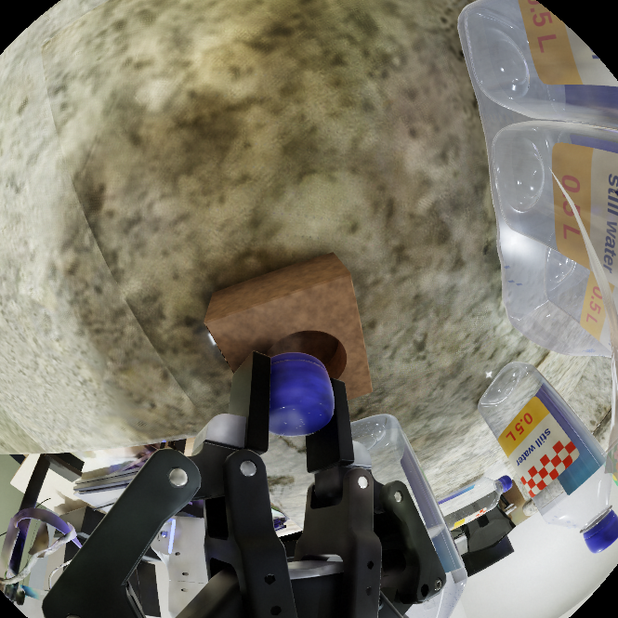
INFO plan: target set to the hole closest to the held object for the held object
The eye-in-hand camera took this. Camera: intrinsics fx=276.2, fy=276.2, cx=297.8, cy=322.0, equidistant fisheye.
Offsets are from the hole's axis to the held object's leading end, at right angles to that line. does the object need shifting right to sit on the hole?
yes
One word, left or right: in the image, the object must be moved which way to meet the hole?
right
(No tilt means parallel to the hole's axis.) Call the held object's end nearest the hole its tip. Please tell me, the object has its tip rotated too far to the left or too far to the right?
Too far to the right.
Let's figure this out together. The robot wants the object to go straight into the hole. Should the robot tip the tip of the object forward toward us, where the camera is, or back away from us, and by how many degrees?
Back away from us, 8 degrees.
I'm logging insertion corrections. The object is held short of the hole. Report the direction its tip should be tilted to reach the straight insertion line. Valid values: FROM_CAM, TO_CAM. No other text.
FROM_CAM
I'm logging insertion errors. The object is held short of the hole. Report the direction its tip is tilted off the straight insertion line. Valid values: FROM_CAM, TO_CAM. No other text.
TO_CAM
